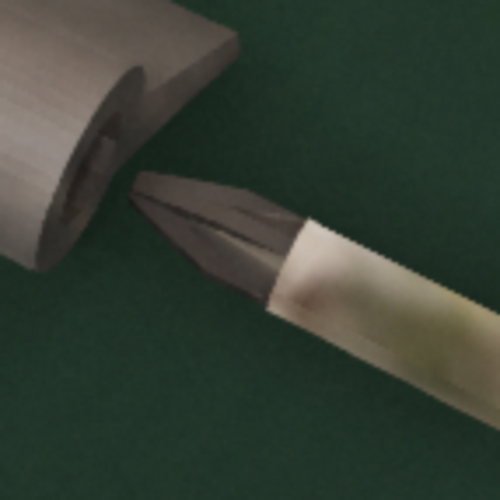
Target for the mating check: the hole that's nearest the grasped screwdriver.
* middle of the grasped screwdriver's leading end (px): (134, 186)
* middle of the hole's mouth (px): (91, 168)
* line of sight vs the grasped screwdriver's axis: 81 degrees
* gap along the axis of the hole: 3.1 mm
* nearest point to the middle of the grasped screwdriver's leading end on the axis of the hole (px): (137, 192)
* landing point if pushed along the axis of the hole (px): (88, 163)
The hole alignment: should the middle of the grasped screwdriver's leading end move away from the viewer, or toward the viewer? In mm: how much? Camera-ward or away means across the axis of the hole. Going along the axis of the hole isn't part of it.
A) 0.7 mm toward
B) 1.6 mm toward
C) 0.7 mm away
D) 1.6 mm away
D
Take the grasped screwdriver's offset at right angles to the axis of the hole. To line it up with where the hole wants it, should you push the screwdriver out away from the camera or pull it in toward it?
Push out
